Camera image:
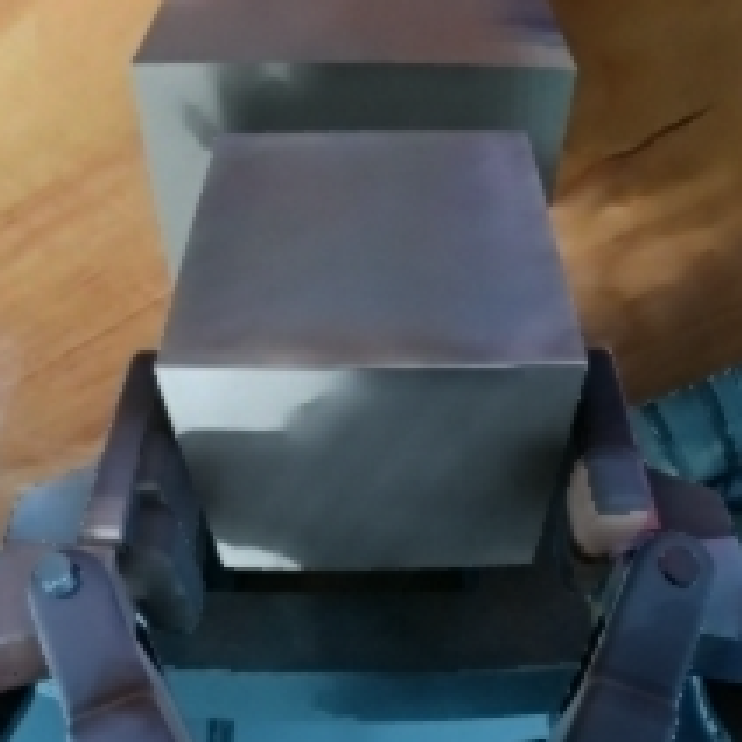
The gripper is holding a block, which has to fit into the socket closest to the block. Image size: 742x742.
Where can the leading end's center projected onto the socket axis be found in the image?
[336, 421]
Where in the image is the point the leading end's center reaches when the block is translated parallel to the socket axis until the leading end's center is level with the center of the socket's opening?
[378, 498]
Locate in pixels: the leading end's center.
[376, 445]
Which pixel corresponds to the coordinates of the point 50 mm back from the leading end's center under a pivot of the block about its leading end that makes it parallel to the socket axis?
[372, 274]
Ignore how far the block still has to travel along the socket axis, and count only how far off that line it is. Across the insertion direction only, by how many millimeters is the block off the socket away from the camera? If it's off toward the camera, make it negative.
-6.9 mm
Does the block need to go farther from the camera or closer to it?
Farther from the camera, by 6.9 mm.
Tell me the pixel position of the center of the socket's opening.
[341, 476]
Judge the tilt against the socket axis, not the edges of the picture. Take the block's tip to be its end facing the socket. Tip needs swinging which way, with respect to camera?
Away from the camera.
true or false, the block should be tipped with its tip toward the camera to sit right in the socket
false
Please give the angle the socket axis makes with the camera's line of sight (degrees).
32°
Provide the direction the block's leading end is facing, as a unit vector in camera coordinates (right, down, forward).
[-0.01, 0.77, 0.64]
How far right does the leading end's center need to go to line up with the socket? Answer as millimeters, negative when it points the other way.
-8.2
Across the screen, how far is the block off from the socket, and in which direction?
8.2 mm to the right
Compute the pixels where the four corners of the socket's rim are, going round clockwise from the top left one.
[228, 376], [460, 374], [481, 589], [201, 589]
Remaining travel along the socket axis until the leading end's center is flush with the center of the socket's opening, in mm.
22.5 mm
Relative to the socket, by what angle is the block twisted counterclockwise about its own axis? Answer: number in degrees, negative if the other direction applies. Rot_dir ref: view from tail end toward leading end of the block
0
